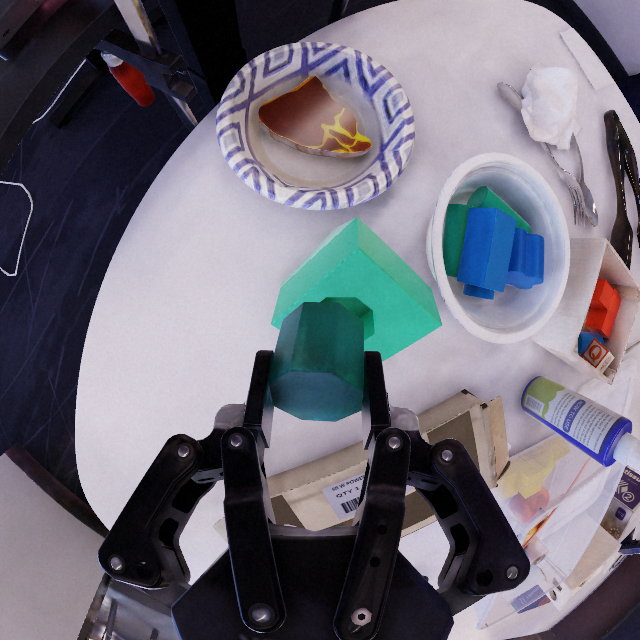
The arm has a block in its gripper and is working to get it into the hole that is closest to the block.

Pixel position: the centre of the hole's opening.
(341, 323)
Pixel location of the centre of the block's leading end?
(323, 331)
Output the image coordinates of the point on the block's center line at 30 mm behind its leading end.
(317, 382)
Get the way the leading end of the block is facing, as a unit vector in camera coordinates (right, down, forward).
[0.10, -0.69, 0.72]
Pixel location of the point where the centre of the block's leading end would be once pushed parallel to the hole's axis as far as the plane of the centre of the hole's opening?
(326, 296)
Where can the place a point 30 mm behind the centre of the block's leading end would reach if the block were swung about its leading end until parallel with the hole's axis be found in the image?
(319, 381)
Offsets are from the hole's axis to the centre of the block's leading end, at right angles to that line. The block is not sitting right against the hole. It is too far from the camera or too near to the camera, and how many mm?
Too near to the camera, by 20 mm.
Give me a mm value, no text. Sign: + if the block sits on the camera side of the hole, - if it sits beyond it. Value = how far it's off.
20
